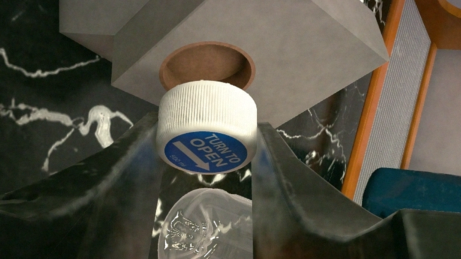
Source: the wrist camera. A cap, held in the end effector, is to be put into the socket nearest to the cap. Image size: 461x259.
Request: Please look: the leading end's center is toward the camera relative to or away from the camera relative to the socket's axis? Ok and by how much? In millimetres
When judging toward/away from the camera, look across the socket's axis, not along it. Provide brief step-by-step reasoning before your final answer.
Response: Leading end at (208, 110), socket at (207, 75)
Gap along the axis ≈ 21.9 mm
Pushed straight in, it lands at (204, 57)
Its miss has a component of 17.9 px toward the camera
Scale that way ≈ 1.9 px/mm
Offset = 17.9 / 1.9 = 9.4 mm
Answer: toward, 9.4 mm
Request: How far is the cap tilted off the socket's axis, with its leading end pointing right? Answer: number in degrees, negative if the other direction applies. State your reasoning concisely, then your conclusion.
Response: Leading end at (208, 110)
10 mm back along its center line: (206, 137)
If it were straight, that would be at (210, 136)
The difference has a component of 3.3 px left
At about 3.32 px/mm, that's 3.3 / 3.32 = 1.0 mm
Its back end leans asin(1.0 / 10) = 6° that way, so its leading end points right
Answer: 6
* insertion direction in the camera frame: [-0.08, -0.83, 0.54]
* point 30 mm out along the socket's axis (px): (213, 147)
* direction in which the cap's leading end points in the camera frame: [0.02, -0.84, 0.54]
